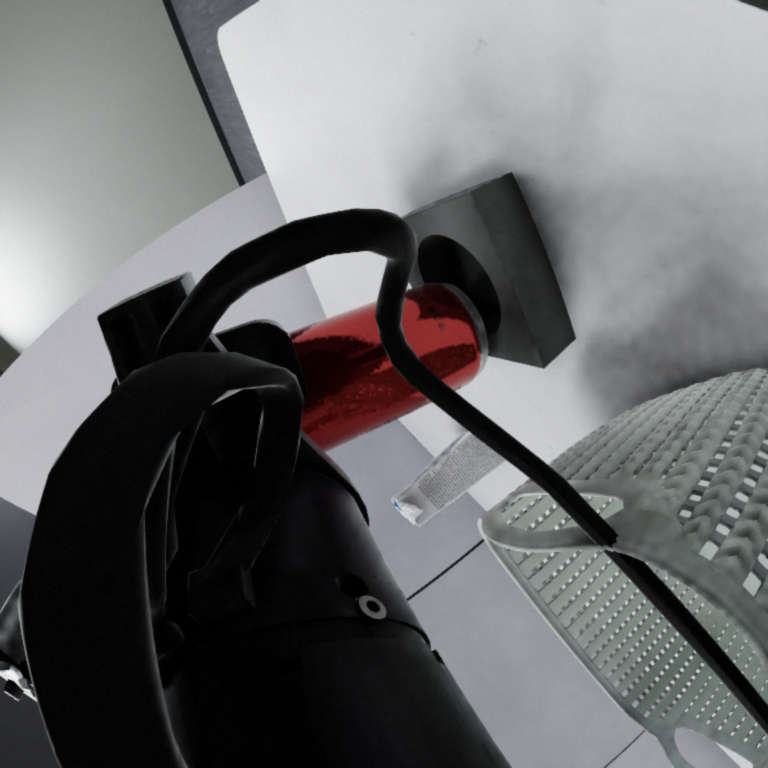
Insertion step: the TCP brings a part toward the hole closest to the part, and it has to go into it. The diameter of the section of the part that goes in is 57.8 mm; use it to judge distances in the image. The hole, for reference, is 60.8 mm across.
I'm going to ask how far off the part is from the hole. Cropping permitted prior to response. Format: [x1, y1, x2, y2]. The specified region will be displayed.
[220, 130, 600, 510]
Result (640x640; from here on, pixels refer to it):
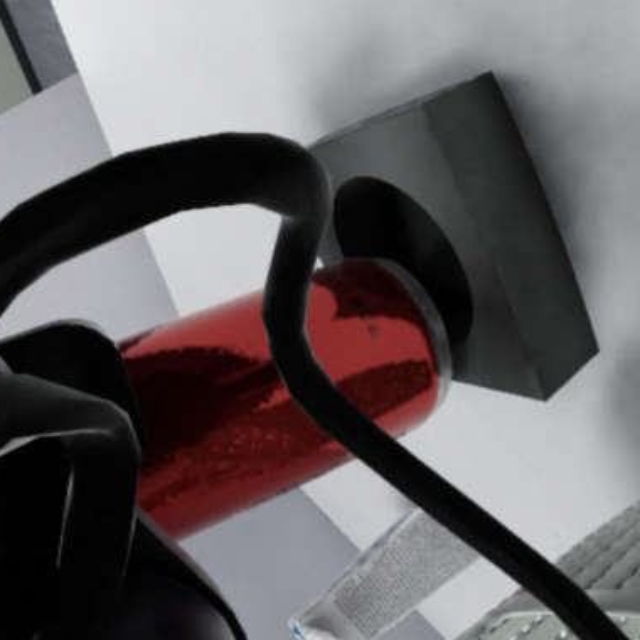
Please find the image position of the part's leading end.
(399, 336)
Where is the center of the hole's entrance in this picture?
(398, 266)
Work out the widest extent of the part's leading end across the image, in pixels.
166 px
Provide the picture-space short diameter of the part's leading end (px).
86 px
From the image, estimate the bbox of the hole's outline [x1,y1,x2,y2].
[332, 177, 473, 349]
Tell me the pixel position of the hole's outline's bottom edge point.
(455, 348)
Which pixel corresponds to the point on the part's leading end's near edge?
(441, 313)
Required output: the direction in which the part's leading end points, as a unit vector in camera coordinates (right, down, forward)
[0.87, -0.38, 0.31]
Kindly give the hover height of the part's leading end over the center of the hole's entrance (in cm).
0.71 cm
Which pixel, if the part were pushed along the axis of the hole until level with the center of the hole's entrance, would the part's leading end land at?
(414, 325)
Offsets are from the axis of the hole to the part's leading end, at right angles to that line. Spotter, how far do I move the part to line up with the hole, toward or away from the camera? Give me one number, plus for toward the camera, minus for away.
+13.3 mm
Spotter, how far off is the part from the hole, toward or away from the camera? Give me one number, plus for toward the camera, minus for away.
-13.3 mm
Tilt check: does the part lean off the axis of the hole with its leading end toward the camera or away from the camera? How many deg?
away, 5 degrees
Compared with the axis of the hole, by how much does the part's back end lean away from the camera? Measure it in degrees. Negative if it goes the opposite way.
-5
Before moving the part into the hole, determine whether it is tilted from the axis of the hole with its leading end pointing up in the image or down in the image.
down
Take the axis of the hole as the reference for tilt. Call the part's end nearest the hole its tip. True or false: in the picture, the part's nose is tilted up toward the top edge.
False
